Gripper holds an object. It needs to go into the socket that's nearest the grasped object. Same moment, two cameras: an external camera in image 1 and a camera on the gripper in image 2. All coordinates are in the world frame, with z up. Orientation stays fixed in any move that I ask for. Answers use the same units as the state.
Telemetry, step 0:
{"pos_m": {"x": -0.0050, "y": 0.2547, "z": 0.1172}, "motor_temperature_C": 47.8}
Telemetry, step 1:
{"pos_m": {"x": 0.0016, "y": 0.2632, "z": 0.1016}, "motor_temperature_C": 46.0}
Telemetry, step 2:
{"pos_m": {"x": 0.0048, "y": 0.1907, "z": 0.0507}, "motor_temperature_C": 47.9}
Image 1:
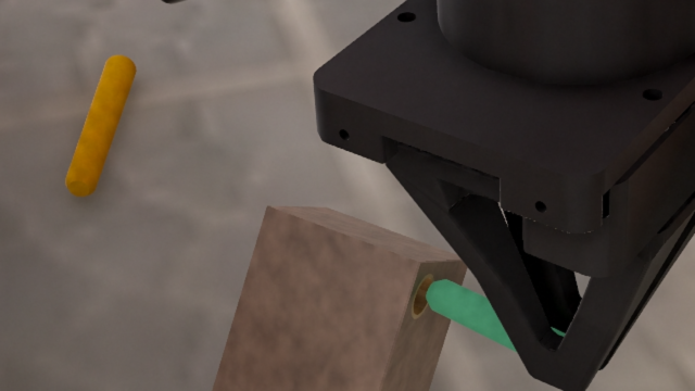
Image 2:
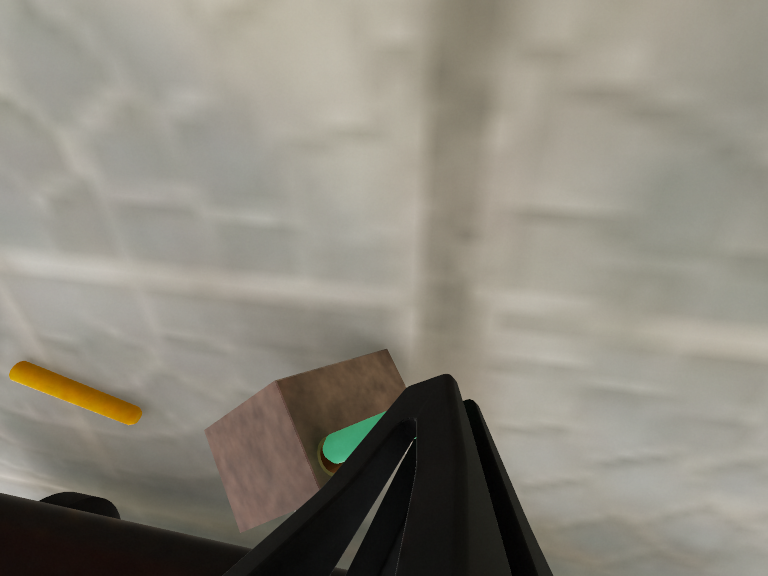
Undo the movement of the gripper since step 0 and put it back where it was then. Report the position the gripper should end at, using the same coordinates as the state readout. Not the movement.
{"x": -0.0050, "y": 0.2547, "z": 0.1172}
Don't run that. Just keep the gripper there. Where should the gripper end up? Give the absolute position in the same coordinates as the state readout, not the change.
{"x": 0.0048, "y": 0.1907, "z": 0.0507}
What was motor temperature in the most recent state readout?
47.9 C
